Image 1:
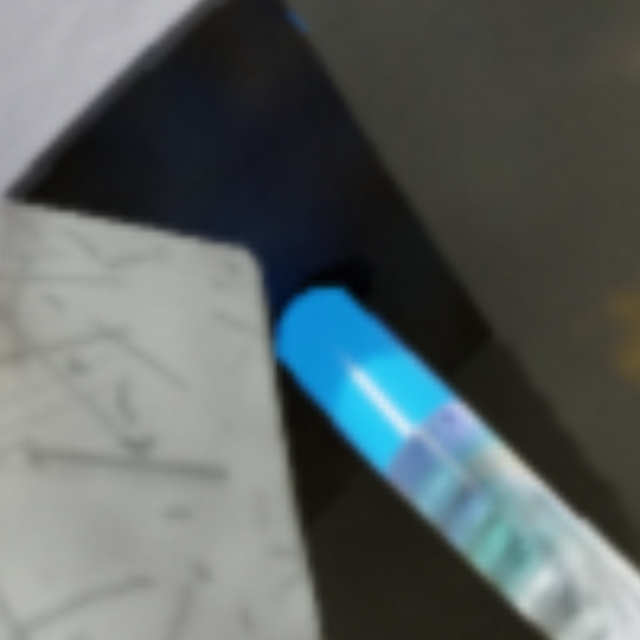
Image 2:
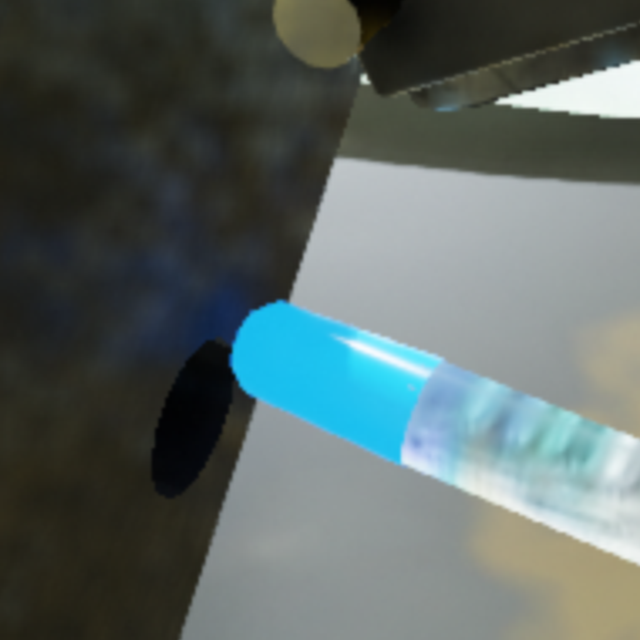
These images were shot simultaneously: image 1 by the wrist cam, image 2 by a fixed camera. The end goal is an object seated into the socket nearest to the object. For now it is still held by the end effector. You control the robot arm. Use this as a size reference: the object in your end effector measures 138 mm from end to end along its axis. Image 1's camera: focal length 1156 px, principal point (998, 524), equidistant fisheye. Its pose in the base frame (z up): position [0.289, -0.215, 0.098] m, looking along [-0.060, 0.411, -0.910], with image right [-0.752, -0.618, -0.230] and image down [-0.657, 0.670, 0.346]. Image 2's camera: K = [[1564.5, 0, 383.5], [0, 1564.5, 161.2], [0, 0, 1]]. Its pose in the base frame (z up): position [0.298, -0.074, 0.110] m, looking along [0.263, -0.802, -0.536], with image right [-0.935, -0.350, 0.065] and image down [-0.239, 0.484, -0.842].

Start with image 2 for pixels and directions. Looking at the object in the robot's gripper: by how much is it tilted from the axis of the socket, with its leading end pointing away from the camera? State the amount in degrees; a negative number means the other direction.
-3
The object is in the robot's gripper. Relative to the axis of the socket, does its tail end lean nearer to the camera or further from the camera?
further
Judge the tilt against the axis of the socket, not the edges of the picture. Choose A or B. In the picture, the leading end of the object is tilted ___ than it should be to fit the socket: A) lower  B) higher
B
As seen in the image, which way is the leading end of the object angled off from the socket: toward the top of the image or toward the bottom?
top
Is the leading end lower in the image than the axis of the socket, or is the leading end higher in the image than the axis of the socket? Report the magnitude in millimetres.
higher, 7.0 mm
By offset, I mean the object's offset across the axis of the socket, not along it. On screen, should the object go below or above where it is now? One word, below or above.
below
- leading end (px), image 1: (301, 311)
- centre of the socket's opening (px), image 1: (316, 315)
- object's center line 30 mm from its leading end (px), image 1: (561, 573)
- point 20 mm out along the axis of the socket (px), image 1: (461, 480)
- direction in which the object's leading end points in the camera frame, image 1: [-0.72, -0.68, -0.15]
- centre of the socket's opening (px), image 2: (194, 418)
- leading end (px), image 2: (246, 339)
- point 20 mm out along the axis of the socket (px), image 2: (432, 507)
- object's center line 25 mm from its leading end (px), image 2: (550, 465)
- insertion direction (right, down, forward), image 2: [-0.91, -0.27, 0.32]
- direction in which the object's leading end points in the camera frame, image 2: [-0.90, -0.33, 0.28]
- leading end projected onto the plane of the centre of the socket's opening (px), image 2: (221, 330)
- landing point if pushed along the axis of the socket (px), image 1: (286, 293)
